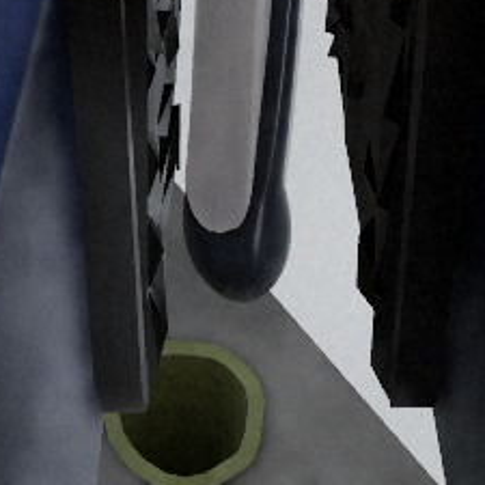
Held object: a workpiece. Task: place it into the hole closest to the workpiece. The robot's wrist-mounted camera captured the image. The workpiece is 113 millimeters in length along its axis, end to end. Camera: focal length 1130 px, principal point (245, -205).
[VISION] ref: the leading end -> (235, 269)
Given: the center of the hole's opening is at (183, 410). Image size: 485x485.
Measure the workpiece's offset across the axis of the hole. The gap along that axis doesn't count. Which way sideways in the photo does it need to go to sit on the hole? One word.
left
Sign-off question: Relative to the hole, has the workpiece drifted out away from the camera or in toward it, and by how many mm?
Out away from the camera, 7.7 mm
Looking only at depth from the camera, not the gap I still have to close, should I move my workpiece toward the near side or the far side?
Toward the near side.
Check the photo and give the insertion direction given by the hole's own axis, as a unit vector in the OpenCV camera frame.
[-0.01, 0.90, 0.43]
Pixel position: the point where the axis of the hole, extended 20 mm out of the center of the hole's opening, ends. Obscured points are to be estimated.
(181, 254)
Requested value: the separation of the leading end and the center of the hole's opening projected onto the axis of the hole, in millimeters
9.7 mm
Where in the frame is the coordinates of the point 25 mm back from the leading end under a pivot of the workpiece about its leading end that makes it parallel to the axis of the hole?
(238, 60)
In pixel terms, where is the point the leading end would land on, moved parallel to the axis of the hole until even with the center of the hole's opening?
(234, 339)
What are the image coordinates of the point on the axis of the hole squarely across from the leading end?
(182, 338)
